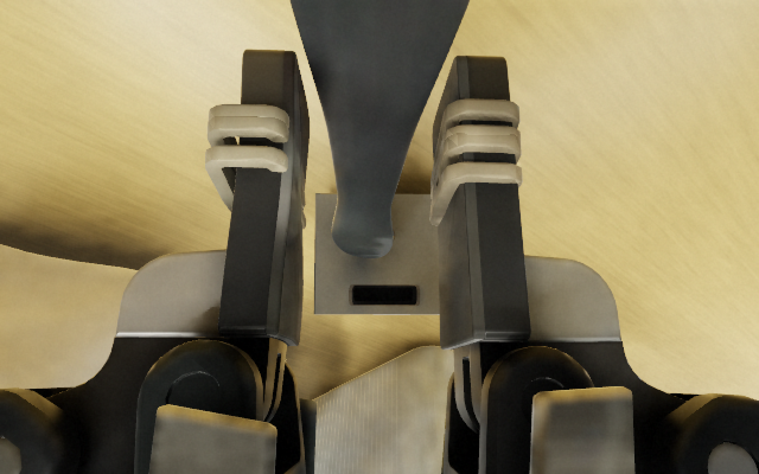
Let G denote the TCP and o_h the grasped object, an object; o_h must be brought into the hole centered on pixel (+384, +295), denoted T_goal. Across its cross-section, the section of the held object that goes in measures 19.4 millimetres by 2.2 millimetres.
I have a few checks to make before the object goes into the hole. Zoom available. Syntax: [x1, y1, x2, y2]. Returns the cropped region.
[270, 190, 450, 370]
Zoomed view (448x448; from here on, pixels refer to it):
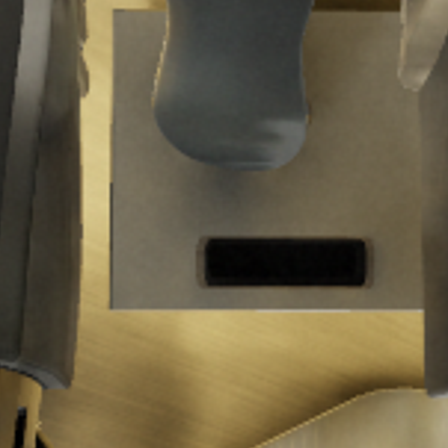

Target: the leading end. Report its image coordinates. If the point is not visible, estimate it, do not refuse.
(229, 162)

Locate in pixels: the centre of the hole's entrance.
(285, 262)

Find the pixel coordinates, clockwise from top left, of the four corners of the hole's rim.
(204, 238), (366, 239), (366, 287), (203, 286)

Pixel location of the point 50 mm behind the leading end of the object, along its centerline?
(234, 66)

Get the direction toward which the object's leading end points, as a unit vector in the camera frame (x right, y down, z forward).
[-0.05, 0.25, 0.97]

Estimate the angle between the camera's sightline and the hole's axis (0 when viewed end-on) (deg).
4 deg

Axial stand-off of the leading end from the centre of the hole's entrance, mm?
Unclear when looking along the axis: probably 0 to 3 mm. A side view would help.

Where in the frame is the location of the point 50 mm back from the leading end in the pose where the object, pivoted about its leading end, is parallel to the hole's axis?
(223, 152)

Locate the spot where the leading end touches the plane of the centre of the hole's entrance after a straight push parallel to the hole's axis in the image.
(229, 162)

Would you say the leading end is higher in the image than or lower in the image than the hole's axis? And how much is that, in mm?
Higher, 15.0 mm

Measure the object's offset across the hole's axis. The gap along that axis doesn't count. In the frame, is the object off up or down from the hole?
up

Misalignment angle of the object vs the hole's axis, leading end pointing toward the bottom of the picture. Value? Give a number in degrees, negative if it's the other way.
11

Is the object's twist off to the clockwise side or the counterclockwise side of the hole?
clockwise

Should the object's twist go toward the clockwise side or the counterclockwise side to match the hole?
counterclockwise

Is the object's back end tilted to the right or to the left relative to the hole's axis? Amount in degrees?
Right, 1 deg

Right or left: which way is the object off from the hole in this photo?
It's off to the left.

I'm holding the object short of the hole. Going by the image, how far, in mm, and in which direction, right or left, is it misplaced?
8.4 mm, left
